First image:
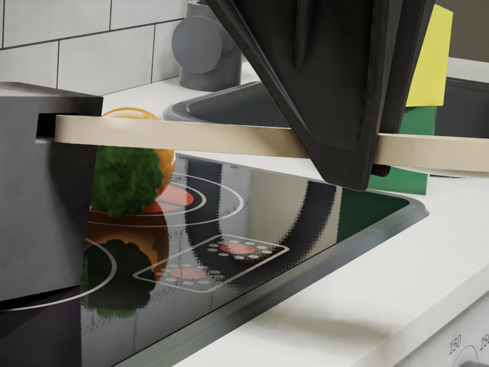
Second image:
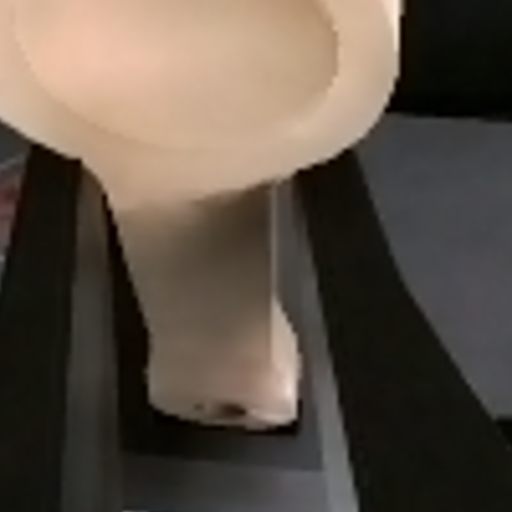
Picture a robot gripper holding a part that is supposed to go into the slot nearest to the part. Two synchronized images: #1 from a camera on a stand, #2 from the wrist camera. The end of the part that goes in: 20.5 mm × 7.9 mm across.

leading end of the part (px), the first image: [59, 128]
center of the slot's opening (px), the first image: [56, 127]
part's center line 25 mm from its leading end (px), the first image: [134, 133]
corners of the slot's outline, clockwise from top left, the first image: [38, 113], [77, 112], [74, 141], [35, 143]
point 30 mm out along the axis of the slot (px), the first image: [142, 143]
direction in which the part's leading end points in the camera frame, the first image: [-0.93, -0.07, 0.36]
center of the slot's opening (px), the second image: [226, 400]
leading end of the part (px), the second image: [226, 399]
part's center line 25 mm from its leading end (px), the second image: [221, 353]
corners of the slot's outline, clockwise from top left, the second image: [155, 365], [301, 379], [299, 438], [150, 422]
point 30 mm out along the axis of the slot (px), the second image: [236, 324]
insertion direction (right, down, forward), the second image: [0.09, 0.51, 0.85]
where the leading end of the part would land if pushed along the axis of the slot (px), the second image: [226, 401]
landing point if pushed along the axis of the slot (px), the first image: [56, 127]
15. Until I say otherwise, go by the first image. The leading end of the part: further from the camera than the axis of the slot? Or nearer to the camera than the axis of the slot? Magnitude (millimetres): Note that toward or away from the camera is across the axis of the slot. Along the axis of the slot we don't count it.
0.1 mm nearer
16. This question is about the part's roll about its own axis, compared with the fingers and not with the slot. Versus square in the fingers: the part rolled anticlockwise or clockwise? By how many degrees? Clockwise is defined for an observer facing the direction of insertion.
9° clockwise
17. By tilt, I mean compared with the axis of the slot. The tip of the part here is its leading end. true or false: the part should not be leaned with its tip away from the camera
false
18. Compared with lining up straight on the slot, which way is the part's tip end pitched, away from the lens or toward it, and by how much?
Toward the lens, 3°
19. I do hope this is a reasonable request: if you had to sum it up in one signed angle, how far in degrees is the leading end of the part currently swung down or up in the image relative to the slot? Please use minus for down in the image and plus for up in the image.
-6°
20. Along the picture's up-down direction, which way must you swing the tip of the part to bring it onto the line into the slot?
Upward
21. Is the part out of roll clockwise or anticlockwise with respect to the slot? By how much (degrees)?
1° clockwise
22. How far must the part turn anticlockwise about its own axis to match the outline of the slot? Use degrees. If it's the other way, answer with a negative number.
1
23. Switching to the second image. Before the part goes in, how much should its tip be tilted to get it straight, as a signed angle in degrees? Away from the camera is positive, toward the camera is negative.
-6°
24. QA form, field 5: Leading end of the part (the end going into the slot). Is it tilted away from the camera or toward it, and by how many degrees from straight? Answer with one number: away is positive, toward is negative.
6°
